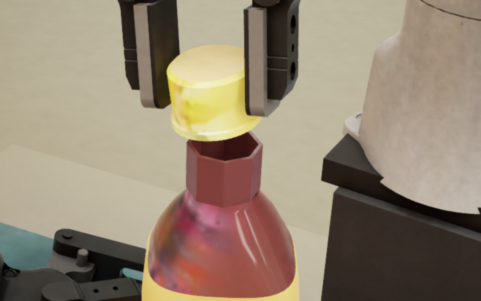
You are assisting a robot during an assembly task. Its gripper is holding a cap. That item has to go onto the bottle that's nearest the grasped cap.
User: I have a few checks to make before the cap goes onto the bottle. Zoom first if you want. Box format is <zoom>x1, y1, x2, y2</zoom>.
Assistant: <zoom>120, 50, 280, 210</zoom>
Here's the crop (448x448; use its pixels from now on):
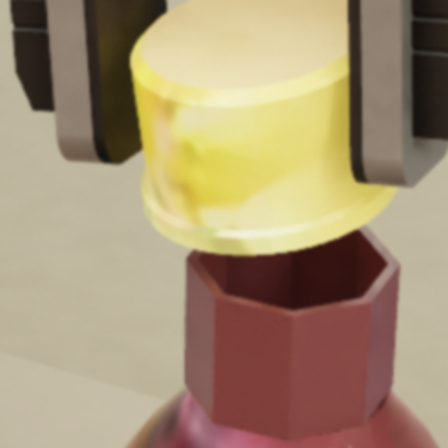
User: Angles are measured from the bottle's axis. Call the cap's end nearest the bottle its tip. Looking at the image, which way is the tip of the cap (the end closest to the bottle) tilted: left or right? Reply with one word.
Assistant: right
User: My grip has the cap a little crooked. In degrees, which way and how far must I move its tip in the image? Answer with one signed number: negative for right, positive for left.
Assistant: 9°
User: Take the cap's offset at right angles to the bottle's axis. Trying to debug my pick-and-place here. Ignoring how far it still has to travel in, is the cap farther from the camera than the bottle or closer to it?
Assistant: Farther
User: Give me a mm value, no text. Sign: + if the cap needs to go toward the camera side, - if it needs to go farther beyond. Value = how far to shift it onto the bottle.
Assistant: 0.9
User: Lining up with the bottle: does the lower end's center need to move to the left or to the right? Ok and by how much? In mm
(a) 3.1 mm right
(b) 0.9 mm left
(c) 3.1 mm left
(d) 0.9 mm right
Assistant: a
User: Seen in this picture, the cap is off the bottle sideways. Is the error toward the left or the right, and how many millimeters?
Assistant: Toward the left, 3.1 mm
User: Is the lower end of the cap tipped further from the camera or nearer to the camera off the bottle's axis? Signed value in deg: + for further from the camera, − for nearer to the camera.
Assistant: 3
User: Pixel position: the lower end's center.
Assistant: [271, 189]
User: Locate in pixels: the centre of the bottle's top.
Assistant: [293, 260]
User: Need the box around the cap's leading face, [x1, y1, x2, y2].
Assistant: [144, 124, 400, 259]
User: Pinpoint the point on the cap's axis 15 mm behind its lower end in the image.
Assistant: [257, 88]
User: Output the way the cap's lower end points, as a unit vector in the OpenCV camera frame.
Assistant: [0.10, 0.83, 0.55]
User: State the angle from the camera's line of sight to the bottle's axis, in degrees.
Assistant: 59
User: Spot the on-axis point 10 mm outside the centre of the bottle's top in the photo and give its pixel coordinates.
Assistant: [295, 193]
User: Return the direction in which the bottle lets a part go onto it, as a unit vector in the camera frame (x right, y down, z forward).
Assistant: [-0.04, 0.86, 0.51]
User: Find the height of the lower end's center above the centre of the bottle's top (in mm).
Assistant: 9.9
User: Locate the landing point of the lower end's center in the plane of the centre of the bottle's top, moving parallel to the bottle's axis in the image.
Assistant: [269, 255]
